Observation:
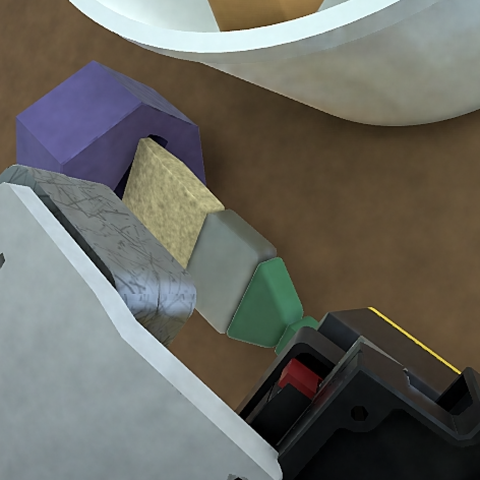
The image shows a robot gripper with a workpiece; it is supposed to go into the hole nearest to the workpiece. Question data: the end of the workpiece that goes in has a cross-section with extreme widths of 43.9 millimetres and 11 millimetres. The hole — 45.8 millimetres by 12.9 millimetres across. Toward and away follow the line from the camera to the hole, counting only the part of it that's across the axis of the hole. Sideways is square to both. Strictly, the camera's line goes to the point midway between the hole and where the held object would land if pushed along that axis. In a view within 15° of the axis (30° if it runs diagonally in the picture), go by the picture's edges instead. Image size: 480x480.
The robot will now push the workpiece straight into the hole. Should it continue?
No. Twist the workpiece 20° clockwise, as seen from its rear end. Then slide it straight in.
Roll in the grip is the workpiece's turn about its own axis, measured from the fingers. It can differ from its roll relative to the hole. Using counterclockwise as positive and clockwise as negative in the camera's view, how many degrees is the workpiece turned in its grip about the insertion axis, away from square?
+19°
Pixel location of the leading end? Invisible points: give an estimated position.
x=131, y=182
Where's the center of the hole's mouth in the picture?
x=131, y=182
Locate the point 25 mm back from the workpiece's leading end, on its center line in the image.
x=167, y=217
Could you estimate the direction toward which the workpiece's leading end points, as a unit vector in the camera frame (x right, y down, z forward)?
[-0.67, -0.59, 0.45]
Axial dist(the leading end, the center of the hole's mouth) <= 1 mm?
Yes
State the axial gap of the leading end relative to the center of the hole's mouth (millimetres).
0.5
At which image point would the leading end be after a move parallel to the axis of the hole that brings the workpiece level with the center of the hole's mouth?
x=130, y=181
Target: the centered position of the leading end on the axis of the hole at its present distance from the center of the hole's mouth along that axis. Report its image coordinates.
x=131, y=182
